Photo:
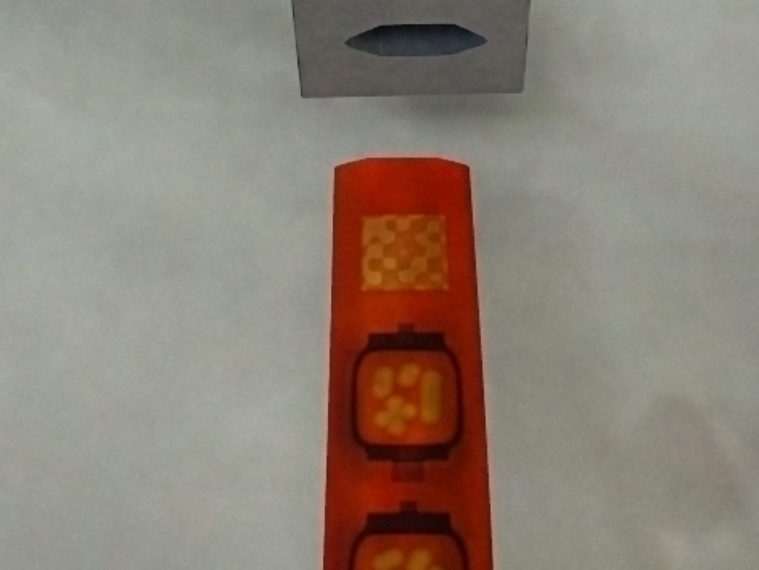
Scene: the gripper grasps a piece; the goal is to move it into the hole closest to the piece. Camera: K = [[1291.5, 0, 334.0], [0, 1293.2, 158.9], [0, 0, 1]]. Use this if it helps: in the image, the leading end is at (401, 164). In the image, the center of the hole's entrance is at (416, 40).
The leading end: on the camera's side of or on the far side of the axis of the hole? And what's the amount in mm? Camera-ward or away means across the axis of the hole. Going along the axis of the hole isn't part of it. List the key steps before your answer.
Leading end at (401, 164), hole at (416, 40)
Gap along the axis ≈ 21.0 mm
Pushed straight in, it lands at (399, 74)
Its miss has a component of 33.8 px away from the camera
Scale that way ≈ 4.21 px/mm
Offset = 33.8 / 4.21 = 8.0 mm
Answer: 8.0 mm to the far side
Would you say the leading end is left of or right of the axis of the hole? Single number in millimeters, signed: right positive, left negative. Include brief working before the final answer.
Leading end at (401, 164), hole at (416, 40)
Gap along the axis ≈ 21.0 mm
Pushed straight in, it lands at (399, 74)
Its miss has a component of 17.1 px left
Scale that way ≈ 5.81 px/mm
Offset = 17.1 / 5.81 = 2.9 mm
Answer: -2.9
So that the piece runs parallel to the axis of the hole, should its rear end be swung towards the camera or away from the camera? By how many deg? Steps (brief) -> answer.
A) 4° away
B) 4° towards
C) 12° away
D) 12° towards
If it were straight, the piece would be seen about 48° from end-on
It's seen about 52° from end-on
Its rear end leans 52 - 48 = 4° away from the camera, so its leading end points towards the camera
Answer: B
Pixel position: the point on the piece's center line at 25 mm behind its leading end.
(403, 294)
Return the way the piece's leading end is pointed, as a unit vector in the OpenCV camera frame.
[0.02, -0.79, 0.61]
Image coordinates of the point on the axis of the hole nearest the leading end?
(419, 130)
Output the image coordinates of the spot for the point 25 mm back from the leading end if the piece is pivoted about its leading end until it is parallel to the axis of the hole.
(404, 288)
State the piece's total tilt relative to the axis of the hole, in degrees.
4
